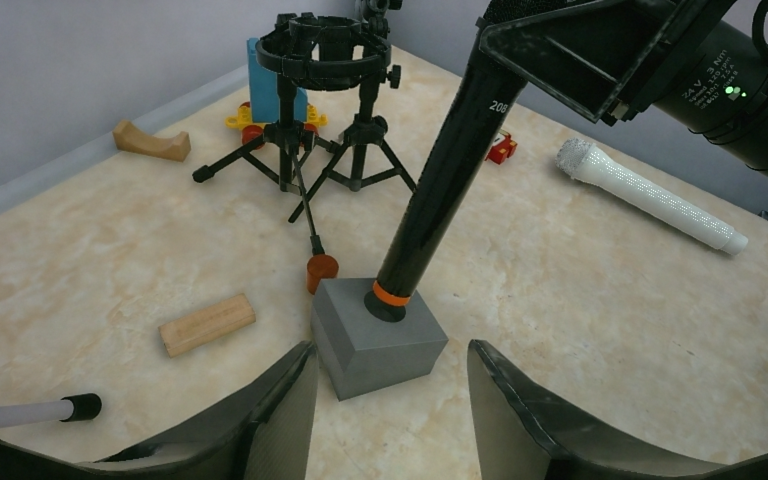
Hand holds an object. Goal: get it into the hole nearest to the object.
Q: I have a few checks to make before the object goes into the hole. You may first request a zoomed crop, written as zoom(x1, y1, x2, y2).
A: zoom(290, 170, 500, 380)
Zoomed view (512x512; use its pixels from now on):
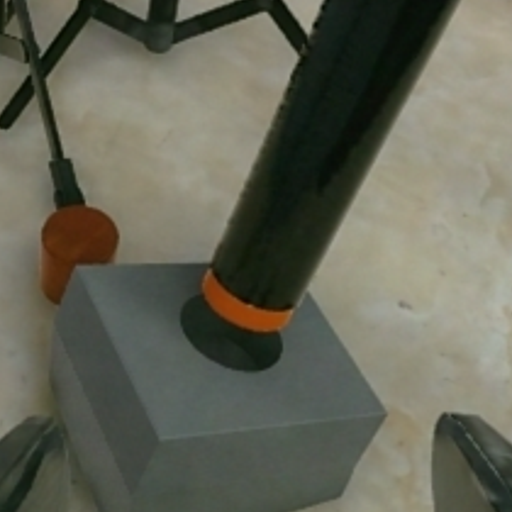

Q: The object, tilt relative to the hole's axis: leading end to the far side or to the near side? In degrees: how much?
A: 3.6° to the near side

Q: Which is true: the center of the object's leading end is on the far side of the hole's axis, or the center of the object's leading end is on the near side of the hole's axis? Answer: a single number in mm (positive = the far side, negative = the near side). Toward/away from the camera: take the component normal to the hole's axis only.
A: +1.7
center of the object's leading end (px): (245, 301)
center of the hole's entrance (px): (231, 331)
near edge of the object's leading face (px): (233, 325)
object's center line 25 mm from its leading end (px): (273, 243)
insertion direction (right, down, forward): [-0.36, 0.77, 0.52]
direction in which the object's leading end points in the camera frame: [-0.36, 0.81, 0.47]
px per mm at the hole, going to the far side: 1.8
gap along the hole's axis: 12.4 mm
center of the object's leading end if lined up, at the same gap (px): (245, 304)
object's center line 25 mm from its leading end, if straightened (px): (273, 246)
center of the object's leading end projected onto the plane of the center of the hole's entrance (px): (232, 327)
